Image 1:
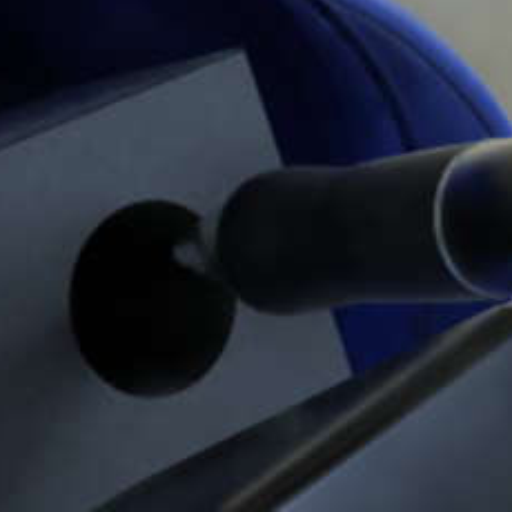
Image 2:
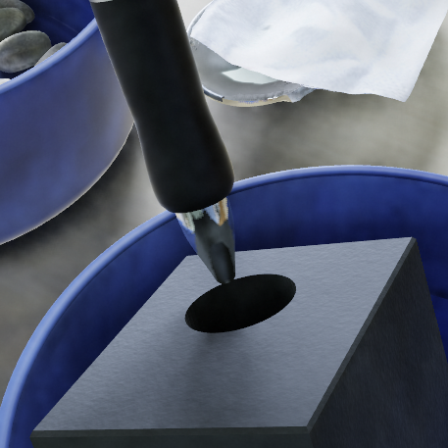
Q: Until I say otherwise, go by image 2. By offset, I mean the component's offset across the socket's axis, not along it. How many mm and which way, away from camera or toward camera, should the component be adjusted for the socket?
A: 4.1 mm toward the camera.
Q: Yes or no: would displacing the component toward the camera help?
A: Yes
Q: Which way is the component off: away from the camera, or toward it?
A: away
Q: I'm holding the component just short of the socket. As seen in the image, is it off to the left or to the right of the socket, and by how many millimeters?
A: To the left, 0.9 mm
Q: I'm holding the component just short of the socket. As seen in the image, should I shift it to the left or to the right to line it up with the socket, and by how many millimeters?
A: To the right, 0.9 mm
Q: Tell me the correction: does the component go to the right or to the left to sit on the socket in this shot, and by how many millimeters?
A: To the right, 0.9 millimeters
